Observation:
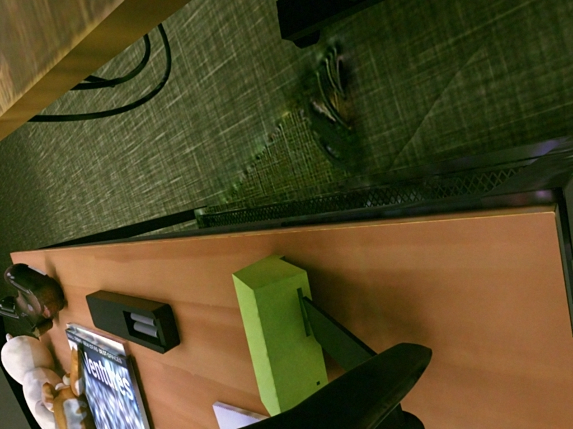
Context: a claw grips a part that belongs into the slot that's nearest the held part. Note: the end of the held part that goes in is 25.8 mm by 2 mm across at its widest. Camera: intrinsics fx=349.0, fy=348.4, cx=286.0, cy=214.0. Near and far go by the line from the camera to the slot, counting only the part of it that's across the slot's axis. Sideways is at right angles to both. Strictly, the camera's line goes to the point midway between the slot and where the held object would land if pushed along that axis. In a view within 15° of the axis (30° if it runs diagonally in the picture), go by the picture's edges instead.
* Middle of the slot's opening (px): (303, 312)
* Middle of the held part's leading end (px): (309, 317)
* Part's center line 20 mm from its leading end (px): (328, 334)
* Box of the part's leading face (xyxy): [300, 294, 318, 339]
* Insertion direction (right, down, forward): [-0.41, -0.06, 0.91]
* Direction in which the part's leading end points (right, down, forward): [-0.36, -0.11, 0.93]
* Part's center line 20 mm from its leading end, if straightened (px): (330, 332)
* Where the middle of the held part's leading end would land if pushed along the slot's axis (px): (307, 316)

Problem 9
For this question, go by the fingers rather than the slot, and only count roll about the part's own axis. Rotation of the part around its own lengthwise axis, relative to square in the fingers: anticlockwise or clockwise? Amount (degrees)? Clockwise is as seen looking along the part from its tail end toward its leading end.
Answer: 6° clockwise

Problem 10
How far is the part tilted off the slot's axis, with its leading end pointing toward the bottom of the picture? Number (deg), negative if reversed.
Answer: -4

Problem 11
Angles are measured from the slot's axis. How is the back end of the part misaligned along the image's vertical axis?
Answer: Tilted down

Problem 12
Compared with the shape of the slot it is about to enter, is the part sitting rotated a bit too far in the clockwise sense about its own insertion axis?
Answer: No

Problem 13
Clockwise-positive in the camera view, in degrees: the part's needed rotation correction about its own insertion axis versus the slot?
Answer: 8°

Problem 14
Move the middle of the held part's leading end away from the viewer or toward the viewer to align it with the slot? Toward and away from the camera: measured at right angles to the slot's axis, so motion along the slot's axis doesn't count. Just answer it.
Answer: Toward
